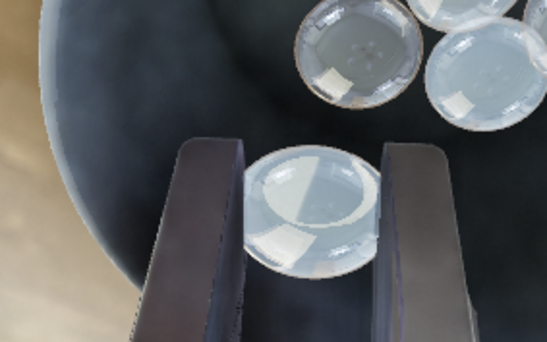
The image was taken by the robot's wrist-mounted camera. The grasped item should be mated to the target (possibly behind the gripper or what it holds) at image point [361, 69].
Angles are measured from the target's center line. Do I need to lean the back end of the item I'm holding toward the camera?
Yes.

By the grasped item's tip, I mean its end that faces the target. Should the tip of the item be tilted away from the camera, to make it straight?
Yes

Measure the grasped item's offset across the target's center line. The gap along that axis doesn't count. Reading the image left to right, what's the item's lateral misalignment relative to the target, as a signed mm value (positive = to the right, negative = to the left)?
-7.7 mm

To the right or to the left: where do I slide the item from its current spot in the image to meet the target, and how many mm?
To the right, 7.7 mm

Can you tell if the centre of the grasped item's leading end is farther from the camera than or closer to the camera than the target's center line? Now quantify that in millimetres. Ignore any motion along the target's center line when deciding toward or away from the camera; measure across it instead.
farther, 2.2 mm

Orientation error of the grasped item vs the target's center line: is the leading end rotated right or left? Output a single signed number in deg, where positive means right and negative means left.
4

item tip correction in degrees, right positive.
-4
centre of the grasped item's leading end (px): (313, 191)
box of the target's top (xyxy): [322, 34, 401, 103]
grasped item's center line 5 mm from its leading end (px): (311, 223)
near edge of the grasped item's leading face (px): (305, 136)
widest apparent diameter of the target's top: 79 px
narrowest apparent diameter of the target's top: 68 px
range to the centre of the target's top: 11.0 cm
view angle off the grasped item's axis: 47°
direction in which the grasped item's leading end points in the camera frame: [0.05, -0.66, 0.75]
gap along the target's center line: 24.1 mm
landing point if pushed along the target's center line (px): (309, 87)
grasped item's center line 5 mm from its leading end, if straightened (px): (314, 219)
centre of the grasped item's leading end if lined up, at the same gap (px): (376, 171)
